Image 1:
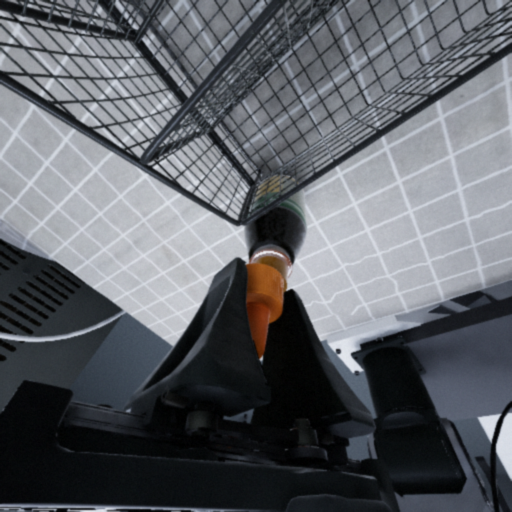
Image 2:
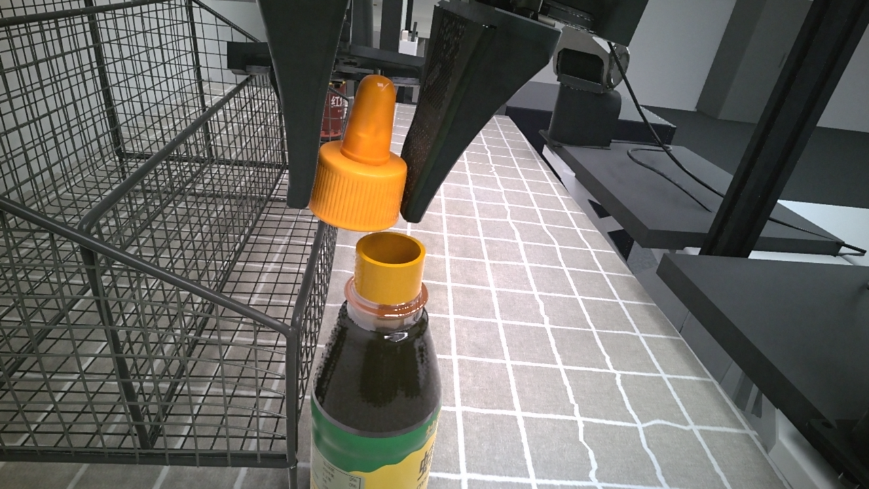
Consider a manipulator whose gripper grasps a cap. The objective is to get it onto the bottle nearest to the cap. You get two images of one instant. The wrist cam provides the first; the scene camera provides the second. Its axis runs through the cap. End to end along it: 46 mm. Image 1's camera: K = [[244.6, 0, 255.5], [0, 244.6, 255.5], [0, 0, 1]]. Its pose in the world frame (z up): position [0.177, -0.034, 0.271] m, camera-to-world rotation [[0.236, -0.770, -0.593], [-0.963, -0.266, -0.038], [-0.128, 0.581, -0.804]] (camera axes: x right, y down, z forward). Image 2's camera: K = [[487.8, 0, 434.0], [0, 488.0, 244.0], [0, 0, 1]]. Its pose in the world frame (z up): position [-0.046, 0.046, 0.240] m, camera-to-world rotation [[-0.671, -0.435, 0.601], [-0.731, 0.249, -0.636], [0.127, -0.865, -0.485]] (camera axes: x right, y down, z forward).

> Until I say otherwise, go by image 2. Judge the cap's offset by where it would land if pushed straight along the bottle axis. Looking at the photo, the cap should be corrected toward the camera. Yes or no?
Yes

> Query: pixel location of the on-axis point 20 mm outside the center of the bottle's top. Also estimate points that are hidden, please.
(395, 197)

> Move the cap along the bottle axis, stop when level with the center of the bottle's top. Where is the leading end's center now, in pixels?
(352, 240)

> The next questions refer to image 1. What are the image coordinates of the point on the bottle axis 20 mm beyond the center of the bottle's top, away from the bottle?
(265, 308)

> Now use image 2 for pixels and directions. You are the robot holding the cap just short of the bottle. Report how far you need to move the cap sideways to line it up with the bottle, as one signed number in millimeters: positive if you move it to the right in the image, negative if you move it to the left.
+14.0 mm

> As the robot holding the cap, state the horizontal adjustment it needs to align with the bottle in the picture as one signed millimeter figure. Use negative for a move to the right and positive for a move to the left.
-14.0 mm

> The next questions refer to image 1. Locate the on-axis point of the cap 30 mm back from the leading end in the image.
(253, 327)

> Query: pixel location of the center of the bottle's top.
(268, 285)

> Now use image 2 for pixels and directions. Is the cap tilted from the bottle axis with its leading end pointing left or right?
Left

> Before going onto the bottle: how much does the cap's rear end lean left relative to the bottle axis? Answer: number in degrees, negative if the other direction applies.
-7

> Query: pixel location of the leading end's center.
(353, 209)

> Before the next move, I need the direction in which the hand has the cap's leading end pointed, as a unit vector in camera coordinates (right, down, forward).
[-0.25, 0.84, 0.48]

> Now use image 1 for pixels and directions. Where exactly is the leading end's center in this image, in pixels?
(256, 282)

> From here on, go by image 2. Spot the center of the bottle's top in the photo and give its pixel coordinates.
(391, 248)

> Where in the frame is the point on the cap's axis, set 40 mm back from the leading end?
(375, 95)

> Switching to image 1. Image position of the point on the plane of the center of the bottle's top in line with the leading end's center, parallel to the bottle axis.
(259, 268)

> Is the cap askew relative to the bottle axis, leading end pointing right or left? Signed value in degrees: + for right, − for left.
-4

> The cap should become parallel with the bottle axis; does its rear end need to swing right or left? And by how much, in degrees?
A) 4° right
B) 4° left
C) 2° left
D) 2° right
B
